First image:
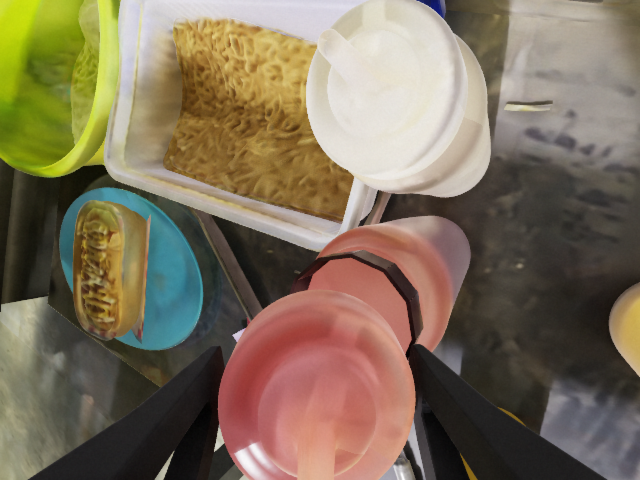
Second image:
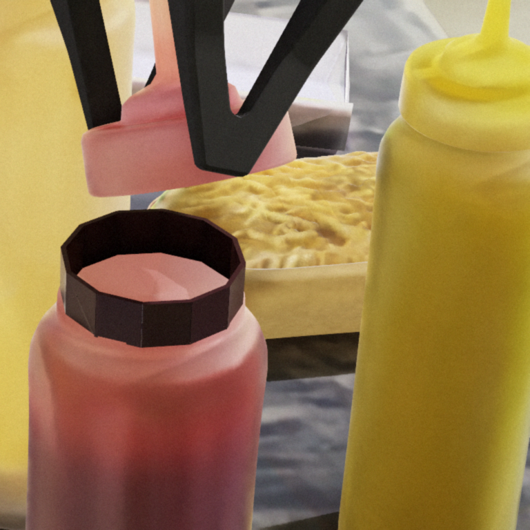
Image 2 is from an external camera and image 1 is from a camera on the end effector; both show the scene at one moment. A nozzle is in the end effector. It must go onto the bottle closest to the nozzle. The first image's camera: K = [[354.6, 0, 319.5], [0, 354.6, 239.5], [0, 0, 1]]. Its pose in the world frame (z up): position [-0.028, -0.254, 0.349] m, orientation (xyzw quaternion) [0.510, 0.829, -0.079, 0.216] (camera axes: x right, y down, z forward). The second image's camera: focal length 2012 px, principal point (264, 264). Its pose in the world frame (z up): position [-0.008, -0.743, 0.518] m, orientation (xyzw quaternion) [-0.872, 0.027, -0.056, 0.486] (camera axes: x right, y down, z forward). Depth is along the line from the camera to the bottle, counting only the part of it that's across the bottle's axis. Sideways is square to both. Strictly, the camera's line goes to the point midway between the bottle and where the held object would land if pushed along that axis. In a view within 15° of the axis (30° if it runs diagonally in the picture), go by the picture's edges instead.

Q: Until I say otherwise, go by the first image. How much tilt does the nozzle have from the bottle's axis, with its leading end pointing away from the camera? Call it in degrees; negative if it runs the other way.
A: 19
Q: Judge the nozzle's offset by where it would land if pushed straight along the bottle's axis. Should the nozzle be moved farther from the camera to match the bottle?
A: No
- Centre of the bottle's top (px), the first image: (344, 322)
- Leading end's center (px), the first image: (316, 378)
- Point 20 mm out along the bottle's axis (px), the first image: (320, 341)
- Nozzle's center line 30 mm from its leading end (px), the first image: (315, 444)
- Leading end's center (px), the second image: (193, 177)
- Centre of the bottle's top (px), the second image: (152, 254)
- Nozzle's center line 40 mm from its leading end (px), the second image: (168, 29)
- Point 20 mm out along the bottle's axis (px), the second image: (155, 190)
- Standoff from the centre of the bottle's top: 21.4 mm
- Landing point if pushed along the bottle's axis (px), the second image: (189, 246)
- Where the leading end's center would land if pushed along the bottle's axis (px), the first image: (343, 352)
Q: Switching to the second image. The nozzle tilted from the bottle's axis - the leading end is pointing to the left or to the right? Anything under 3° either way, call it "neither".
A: Right
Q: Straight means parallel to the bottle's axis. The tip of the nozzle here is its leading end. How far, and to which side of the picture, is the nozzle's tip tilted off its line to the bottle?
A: 13° to the right
